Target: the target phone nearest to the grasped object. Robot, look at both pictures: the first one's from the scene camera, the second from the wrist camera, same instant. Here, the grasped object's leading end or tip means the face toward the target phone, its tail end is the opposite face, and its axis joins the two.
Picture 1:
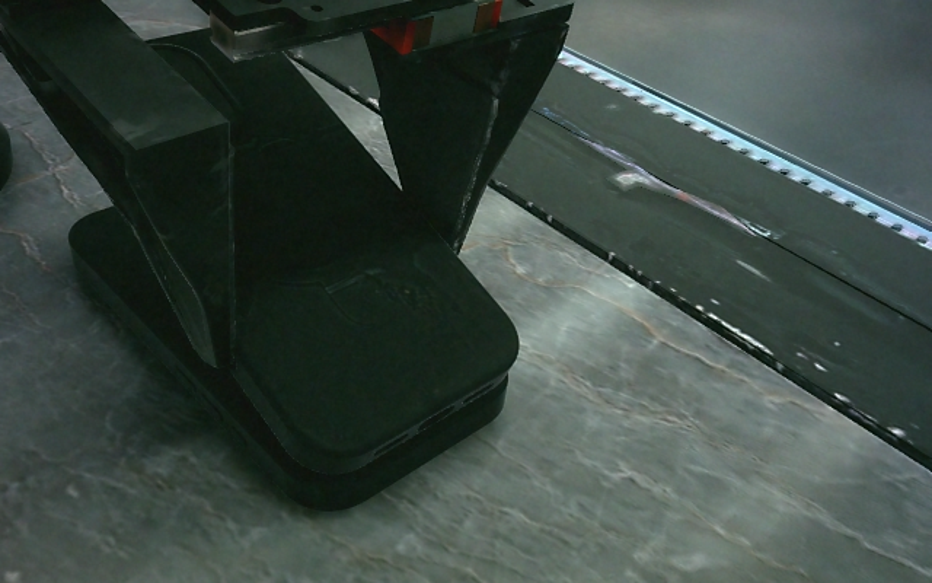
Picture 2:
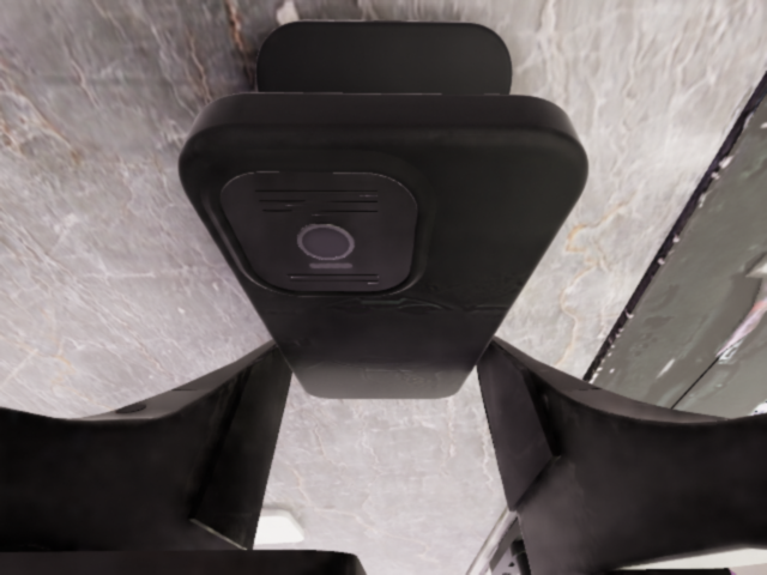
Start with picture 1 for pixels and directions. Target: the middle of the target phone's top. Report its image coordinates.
[274, 291]
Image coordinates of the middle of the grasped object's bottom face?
[277, 230]
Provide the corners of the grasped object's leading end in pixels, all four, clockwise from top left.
[31, 91], [250, 42], [525, 370], [315, 496]
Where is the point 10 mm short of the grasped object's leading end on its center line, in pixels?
[282, 207]
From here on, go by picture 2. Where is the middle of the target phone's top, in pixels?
[382, 259]
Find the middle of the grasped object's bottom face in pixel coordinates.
[382, 306]
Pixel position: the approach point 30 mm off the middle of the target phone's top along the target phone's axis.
[382, 310]
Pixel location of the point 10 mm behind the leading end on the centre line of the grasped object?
[382, 332]
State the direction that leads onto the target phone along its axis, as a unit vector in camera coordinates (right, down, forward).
[0.00, -0.62, 0.78]
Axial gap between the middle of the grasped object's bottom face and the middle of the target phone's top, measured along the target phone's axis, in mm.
25 mm
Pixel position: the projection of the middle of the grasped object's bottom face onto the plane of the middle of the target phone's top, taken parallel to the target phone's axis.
[382, 265]
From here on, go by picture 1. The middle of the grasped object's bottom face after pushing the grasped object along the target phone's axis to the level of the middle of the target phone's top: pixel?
[280, 296]
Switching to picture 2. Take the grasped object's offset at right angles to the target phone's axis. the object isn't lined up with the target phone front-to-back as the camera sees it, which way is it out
back, away from the camera
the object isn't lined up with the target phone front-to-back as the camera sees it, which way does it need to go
forward, toward the camera
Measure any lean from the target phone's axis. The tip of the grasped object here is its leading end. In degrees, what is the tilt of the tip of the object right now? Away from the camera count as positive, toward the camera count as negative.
-19°
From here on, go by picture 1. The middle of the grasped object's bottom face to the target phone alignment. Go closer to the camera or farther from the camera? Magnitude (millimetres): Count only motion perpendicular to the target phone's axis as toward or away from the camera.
farther, 3 mm
